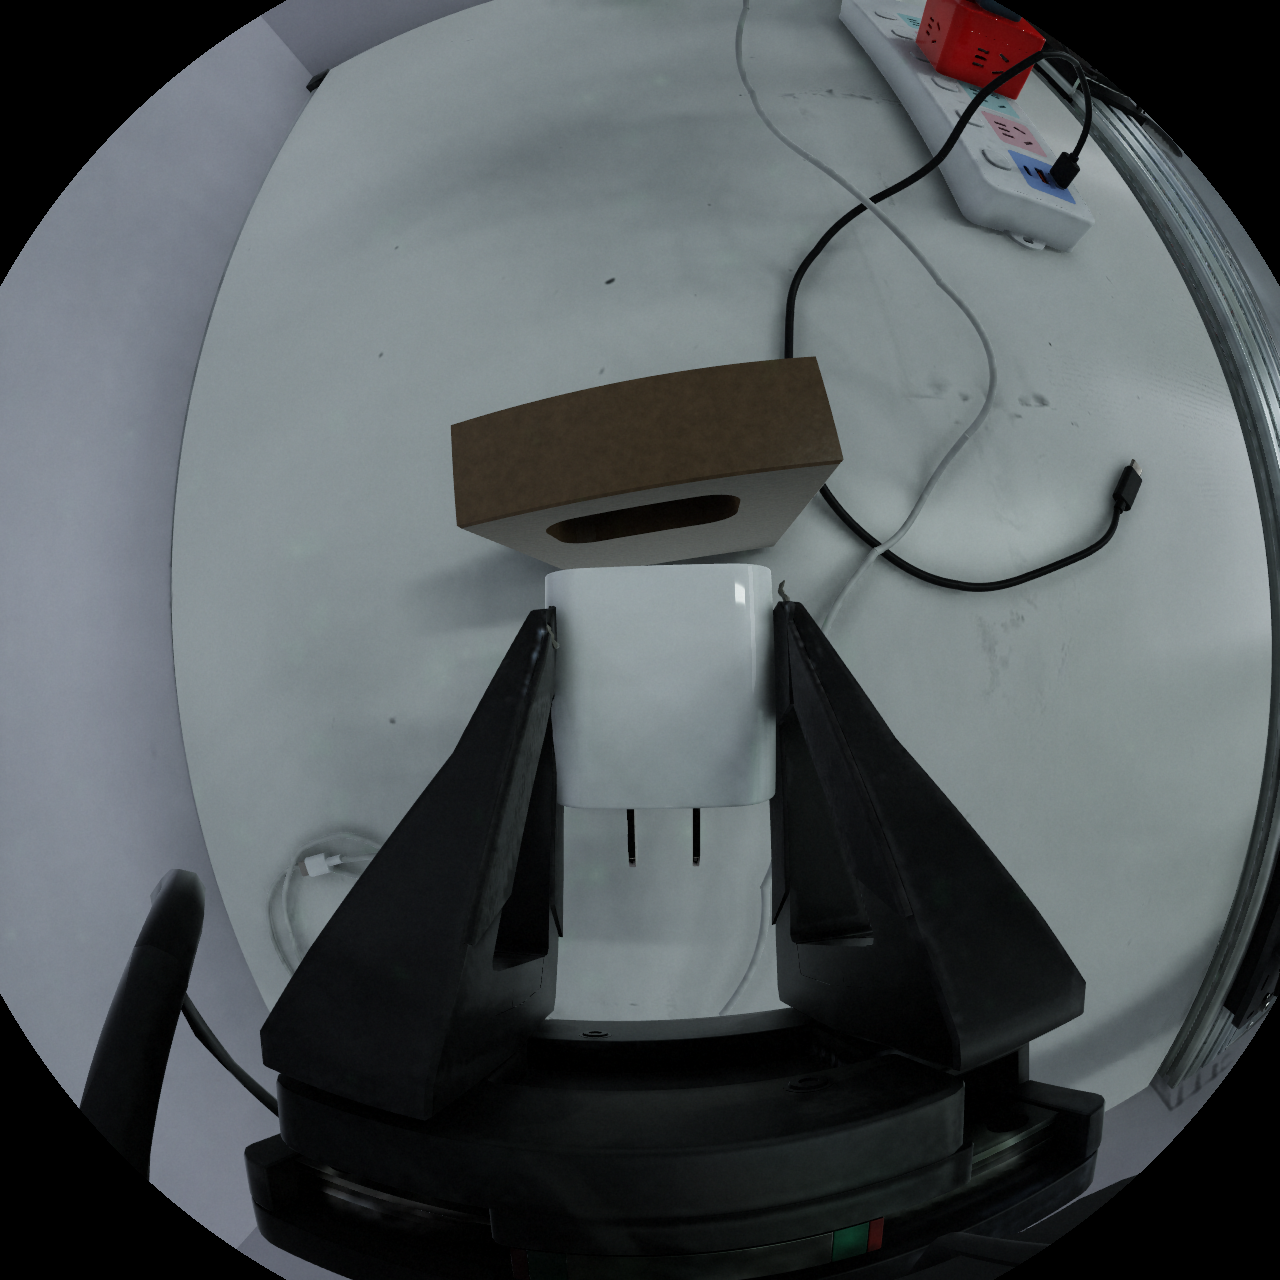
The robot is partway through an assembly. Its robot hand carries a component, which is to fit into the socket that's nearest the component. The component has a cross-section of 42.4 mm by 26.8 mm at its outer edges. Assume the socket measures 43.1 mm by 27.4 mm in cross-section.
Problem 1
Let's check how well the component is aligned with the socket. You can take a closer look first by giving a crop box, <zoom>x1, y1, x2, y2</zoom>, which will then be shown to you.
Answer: <zoom>330, 240, 1000, 910</zoom>
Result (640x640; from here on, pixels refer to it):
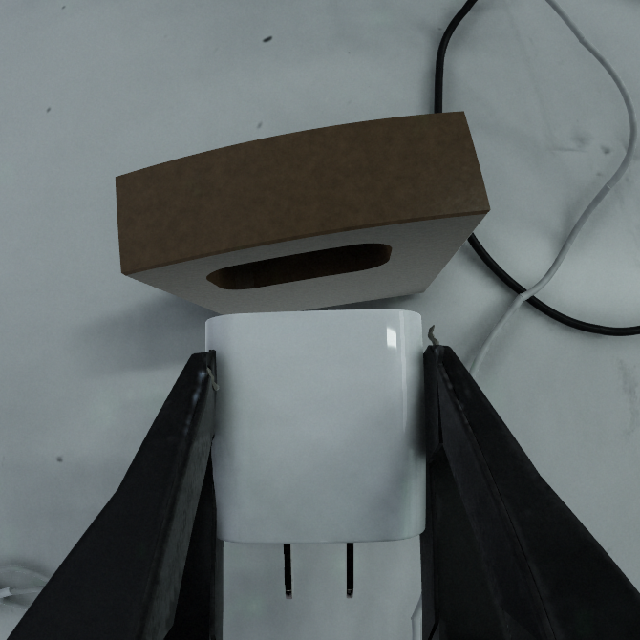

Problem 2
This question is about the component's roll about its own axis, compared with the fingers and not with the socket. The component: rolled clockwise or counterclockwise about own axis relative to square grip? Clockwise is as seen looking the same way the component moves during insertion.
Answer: Counterclockwise

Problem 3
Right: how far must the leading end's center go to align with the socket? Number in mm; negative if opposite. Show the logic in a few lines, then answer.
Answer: Leading end at (313, 322), socket at (300, 268)
Gap along the axis ≈ 14.9 mm
Pushed straight in, it lands at (303, 253)
Its miss has a component of 4.5 px right
Scale that way ≈ 4.48 px/mm
Offset = 4.5 / 4.48 = 1.0 mm
So: -1.0

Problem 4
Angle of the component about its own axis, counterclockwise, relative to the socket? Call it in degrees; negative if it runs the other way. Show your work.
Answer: Across its leading end, its midline runs from (212, 326) to (415, 320)
Matched to the socket, that would run from (214, 327) to (416, 319)
So it's rolled about 4° clockwise
So: -4

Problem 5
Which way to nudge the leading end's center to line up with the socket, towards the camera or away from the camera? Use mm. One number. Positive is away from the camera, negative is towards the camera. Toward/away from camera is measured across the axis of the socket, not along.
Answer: 13.6

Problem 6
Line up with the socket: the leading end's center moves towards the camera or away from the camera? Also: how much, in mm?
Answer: Away, 13.6 mm

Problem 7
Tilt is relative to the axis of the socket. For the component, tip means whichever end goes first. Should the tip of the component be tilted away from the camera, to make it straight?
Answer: No

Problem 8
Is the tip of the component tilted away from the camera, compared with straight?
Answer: Yes
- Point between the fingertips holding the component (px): (315, 374)
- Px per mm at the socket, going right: 4.2
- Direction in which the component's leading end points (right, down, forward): [-0.02, -1.00, 0.04]
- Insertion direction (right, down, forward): [-0.14, -0.99, 0.00]
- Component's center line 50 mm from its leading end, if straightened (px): (346, 555)
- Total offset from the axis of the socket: 13.6 mm
